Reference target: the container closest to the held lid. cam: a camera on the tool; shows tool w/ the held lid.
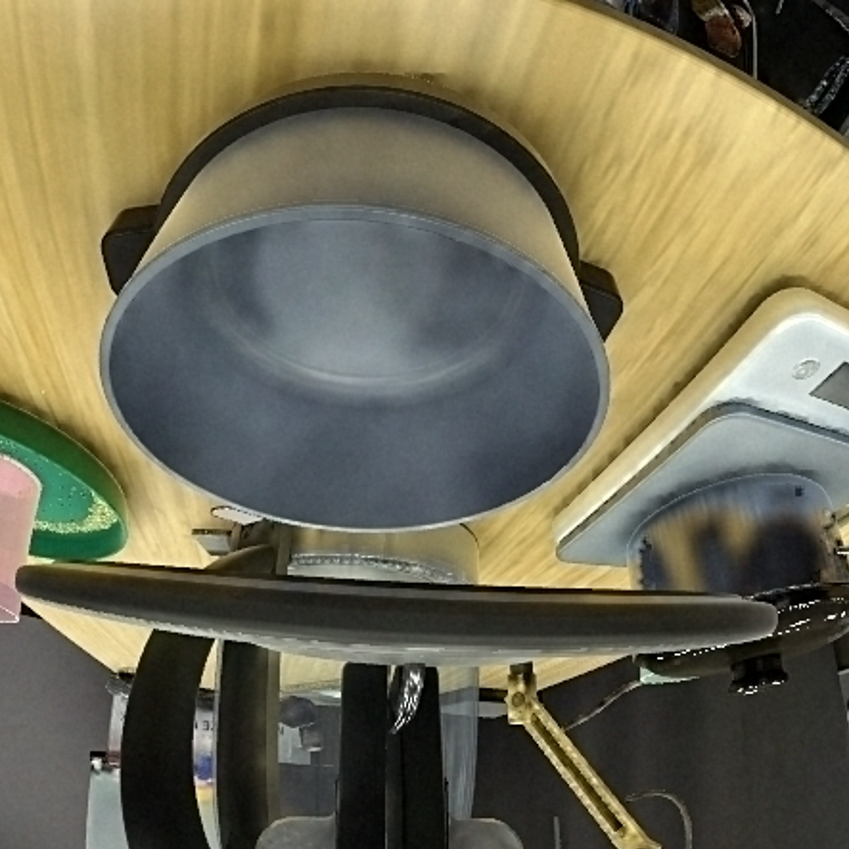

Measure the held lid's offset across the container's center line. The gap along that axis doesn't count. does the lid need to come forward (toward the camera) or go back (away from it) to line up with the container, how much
back, 17.7 mm
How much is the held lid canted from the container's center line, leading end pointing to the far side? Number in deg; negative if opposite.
-16
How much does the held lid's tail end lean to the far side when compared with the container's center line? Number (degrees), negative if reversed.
16
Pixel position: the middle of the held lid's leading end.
(395, 602)
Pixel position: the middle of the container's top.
(350, 427)
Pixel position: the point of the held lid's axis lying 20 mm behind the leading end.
(389, 716)
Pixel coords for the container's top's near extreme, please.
(352, 204)
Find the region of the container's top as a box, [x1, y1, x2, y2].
[97, 210, 610, 533]
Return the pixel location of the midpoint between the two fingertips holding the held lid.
(388, 681)
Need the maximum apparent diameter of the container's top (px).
514 px
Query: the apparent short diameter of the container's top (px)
322 px
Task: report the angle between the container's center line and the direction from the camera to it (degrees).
56 degrees
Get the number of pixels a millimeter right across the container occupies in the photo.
4.2
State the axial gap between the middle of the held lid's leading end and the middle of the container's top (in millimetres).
48.0 mm
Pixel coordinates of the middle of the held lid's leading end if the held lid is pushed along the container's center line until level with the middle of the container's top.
(401, 383)
